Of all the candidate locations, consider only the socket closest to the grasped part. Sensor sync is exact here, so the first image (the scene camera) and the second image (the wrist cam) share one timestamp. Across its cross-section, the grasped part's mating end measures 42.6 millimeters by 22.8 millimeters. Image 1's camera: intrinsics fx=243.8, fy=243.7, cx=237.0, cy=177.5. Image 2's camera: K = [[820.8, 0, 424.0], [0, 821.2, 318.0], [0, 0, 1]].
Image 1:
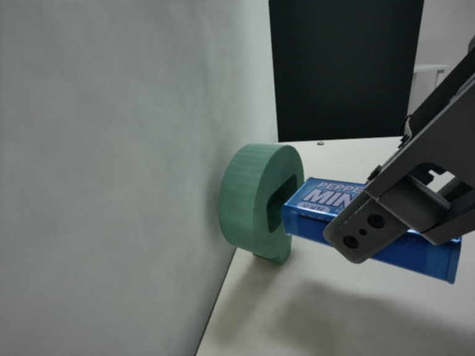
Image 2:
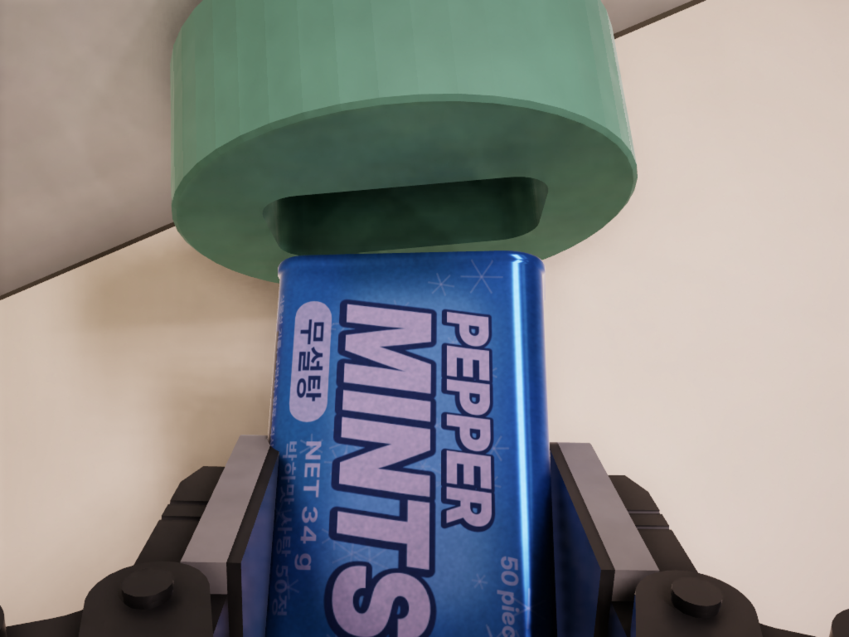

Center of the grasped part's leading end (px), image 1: (299, 204)
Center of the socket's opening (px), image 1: (283, 201)
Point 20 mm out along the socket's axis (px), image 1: (313, 207)
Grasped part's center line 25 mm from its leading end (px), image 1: (338, 212)
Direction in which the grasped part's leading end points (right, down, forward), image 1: [-0.73, -0.12, 0.67]
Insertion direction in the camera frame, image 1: [-0.81, -0.14, 0.56]
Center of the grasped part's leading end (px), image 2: (415, 279)
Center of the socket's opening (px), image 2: (407, 220)
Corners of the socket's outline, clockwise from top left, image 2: (254, 199), (555, 173), (534, 237), (284, 259)
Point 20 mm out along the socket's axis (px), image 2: (418, 334)
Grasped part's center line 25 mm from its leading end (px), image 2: (409, 429)
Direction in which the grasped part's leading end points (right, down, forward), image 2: [0.03, -0.94, 0.34]
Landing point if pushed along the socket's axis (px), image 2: (409, 218)
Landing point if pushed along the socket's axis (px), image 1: (283, 201)
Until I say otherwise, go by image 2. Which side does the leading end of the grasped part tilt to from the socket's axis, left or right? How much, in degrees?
7° right
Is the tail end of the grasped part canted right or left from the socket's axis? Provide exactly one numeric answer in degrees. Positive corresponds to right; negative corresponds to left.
-7
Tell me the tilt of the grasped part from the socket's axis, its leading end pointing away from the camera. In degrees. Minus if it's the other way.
+4
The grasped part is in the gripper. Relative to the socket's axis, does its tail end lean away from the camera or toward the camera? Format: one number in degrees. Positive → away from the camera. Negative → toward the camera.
-4
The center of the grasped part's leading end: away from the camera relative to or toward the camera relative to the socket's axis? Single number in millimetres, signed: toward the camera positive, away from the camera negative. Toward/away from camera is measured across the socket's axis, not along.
0
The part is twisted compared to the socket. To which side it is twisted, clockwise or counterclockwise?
Counterclockwise
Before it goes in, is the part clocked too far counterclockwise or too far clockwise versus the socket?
counterclockwise
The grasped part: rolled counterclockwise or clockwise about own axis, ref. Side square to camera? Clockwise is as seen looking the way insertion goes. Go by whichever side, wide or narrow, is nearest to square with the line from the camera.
Counterclockwise
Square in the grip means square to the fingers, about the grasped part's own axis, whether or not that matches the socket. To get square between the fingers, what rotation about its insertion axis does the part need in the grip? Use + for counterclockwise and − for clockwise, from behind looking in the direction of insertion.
-9°
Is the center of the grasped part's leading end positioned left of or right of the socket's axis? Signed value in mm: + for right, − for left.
0
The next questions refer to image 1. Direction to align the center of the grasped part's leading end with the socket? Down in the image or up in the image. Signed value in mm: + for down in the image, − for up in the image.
+1
